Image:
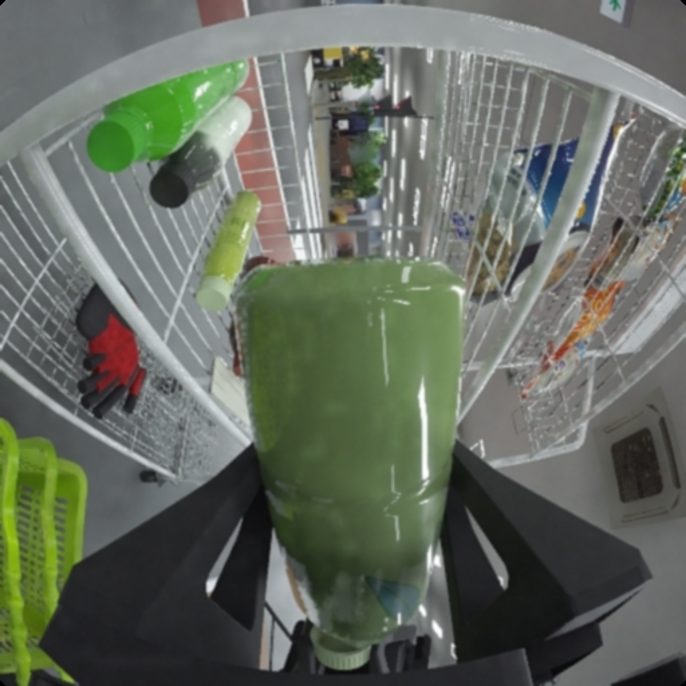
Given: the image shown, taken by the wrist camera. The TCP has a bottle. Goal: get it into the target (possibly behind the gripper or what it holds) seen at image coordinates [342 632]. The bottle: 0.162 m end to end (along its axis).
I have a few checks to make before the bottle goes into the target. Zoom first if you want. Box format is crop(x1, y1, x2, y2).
crop(240, 406, 520, 686)
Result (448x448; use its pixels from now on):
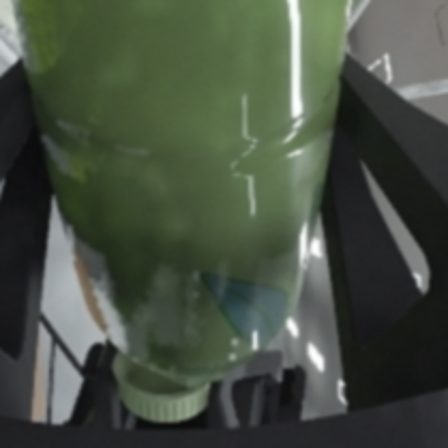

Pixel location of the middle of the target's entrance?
(164, 362)

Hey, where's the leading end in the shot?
(194, 351)

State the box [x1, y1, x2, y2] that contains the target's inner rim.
[119, 332, 210, 395]

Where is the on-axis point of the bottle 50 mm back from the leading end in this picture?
(191, 269)

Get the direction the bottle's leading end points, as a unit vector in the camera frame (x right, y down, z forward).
[0.05, 0.96, 0.28]

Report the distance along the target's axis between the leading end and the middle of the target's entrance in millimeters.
6.0 mm

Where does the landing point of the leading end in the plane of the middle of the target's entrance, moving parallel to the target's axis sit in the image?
(194, 362)

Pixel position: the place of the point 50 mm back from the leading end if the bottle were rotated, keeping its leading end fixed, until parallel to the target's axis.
(188, 234)

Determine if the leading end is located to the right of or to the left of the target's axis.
Right

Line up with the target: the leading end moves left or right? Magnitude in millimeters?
Left, 9.1 mm

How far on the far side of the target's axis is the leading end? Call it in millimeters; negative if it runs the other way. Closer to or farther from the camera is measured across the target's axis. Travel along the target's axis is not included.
-0.6

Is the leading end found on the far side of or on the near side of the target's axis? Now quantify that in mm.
Near side, 0.6 mm

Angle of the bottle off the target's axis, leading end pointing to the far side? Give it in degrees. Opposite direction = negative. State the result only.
15

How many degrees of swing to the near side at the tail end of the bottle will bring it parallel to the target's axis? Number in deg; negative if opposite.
-15
